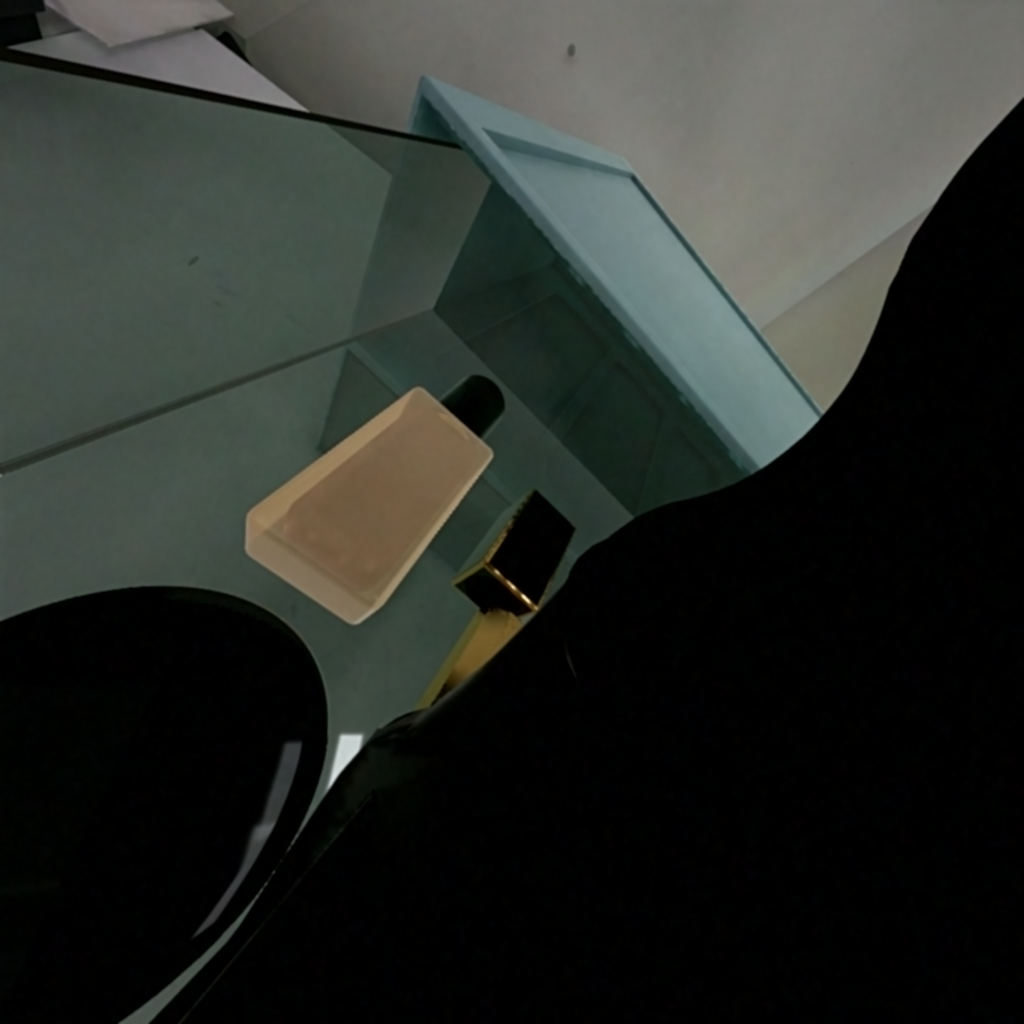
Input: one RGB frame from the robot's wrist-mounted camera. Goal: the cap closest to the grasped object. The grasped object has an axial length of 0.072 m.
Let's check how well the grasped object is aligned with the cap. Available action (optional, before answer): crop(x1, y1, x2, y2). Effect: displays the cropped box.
crop(440, 540, 580, 680)
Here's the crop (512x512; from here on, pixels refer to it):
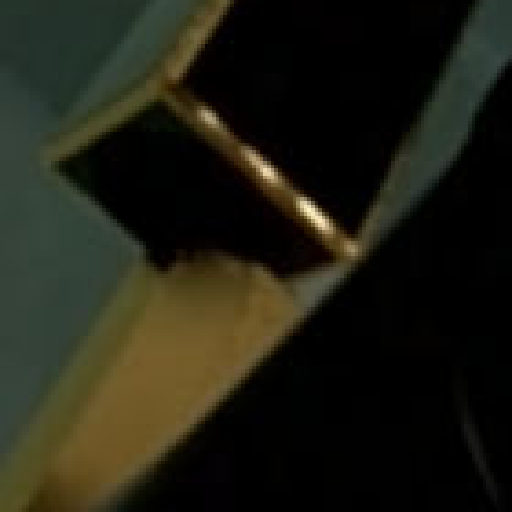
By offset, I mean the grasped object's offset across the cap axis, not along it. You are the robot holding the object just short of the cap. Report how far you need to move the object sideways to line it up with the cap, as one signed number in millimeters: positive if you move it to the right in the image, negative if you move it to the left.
-7.1 mm
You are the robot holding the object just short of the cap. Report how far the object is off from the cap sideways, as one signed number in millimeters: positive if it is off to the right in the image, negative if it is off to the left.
+7.1 mm
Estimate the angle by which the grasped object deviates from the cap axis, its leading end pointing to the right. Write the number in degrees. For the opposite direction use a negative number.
1
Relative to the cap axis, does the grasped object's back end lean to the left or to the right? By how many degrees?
Left, 1°
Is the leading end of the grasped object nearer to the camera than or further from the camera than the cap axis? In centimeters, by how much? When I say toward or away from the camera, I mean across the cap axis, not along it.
Further, 0.31 cm
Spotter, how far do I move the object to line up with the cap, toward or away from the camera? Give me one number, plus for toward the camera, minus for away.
+3.1 mm
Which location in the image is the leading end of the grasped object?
x=229, y=312
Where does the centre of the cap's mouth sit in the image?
x=188, y=210
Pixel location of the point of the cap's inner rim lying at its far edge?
x=163, y=258
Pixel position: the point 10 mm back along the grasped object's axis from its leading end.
x=171, y=416
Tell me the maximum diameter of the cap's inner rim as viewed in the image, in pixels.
225 px
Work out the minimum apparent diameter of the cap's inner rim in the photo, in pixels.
114 px
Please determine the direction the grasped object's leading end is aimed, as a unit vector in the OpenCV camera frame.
[0.43, -0.57, 0.70]
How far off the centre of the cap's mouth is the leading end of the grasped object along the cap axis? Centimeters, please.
0.43 cm
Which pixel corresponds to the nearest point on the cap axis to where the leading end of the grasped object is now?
x=163, y=250
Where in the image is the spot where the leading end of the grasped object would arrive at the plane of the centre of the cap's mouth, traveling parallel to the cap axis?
x=252, y=270
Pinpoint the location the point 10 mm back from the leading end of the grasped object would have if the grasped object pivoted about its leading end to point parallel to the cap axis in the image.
x=172, y=418
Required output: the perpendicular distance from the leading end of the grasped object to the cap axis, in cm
0.78 cm
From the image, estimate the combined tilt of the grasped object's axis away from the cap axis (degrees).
2°
